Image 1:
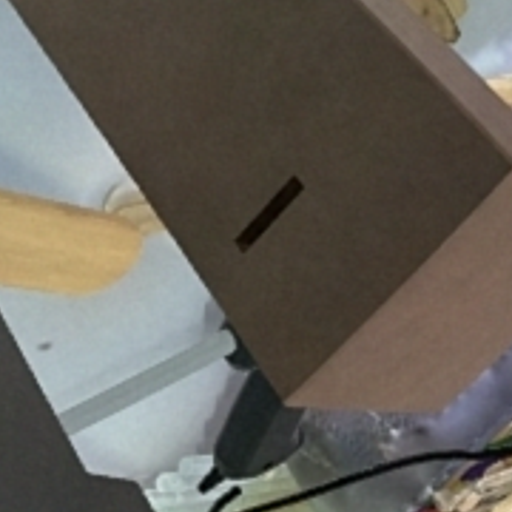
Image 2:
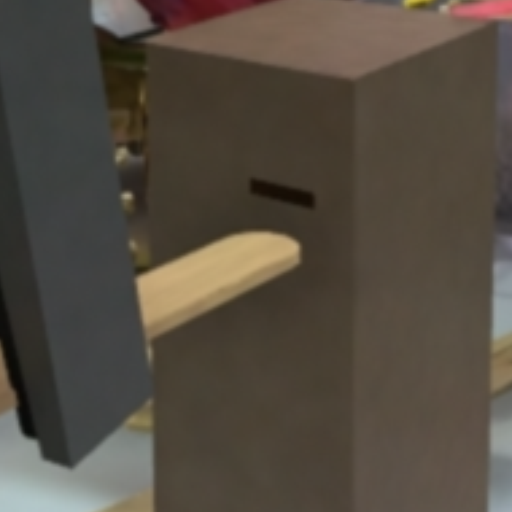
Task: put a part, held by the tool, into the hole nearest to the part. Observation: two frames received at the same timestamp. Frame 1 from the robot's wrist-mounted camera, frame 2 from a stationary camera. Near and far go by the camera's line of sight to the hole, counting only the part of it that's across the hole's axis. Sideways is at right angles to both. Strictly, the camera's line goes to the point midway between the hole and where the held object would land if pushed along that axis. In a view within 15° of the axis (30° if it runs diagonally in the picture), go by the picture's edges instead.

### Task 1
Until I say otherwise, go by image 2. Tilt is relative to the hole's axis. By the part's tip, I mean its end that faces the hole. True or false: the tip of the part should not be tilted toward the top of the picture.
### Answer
False

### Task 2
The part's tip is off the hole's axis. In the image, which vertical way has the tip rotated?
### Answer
Down

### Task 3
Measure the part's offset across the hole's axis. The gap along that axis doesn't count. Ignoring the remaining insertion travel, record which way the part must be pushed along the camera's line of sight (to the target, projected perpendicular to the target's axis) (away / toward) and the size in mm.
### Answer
Away, 9.4 mm

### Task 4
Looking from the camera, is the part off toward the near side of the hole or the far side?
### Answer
Near side

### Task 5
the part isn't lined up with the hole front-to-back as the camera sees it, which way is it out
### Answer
forward, toward the camera

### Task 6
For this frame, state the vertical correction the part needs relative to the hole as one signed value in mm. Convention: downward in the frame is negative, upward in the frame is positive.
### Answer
+5.8 mm

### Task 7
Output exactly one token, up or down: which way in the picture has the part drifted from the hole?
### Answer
down

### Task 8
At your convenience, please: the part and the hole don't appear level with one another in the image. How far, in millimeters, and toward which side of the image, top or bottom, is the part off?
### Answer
Toward the bottom, 5.8 mm
